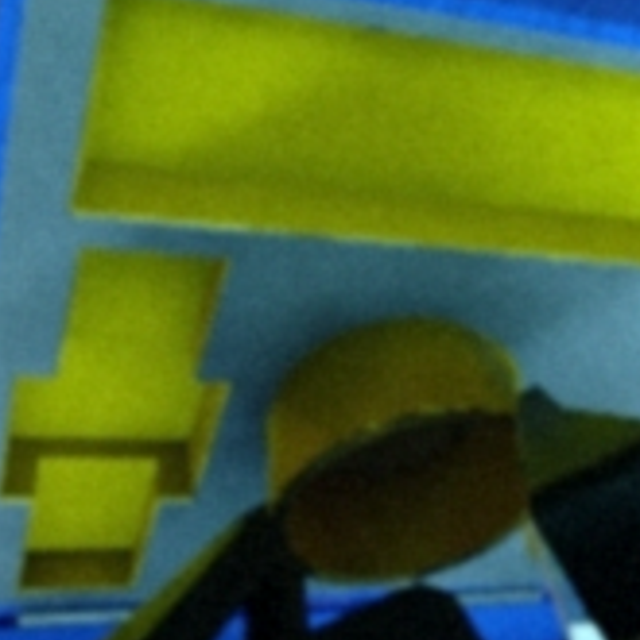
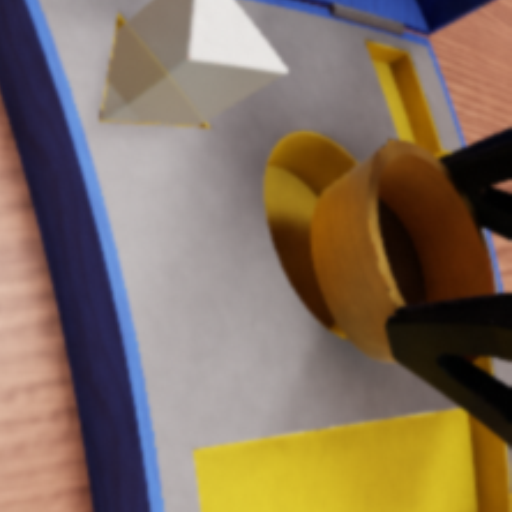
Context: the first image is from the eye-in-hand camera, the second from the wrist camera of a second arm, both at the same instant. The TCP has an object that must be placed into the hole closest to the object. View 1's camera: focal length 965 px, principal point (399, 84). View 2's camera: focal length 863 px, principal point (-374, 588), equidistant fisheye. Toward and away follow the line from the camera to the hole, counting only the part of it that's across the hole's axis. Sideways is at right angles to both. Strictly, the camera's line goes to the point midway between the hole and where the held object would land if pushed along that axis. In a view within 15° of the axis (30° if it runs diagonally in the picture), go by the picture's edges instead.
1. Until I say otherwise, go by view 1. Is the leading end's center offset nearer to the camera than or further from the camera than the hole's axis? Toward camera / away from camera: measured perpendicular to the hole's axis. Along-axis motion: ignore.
Nearer
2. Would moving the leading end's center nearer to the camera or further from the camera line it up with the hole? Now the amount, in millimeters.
12.6 mm further
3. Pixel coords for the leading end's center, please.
(387, 395)
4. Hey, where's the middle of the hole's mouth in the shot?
(397, 417)
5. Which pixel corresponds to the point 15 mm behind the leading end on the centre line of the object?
(402, 455)
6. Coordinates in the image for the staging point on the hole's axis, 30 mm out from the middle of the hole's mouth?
(428, 539)
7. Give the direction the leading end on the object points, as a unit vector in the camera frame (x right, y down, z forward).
[-0.22, -0.56, 0.80]
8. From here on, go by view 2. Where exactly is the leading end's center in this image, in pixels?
(369, 271)
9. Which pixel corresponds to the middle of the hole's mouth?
(339, 234)
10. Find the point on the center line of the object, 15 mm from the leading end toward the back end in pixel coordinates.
(407, 259)
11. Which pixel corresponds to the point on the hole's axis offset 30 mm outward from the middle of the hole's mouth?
(417, 207)
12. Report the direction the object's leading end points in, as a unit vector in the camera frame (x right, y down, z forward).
[0.00, -0.08, 1.00]
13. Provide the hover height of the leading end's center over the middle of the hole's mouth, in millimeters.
3.1
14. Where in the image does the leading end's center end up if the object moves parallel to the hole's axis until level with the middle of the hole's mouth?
(362, 273)
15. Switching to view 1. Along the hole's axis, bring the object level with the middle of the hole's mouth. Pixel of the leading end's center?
(384, 383)
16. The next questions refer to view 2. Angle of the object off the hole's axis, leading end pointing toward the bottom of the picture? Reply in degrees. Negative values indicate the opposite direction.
+1
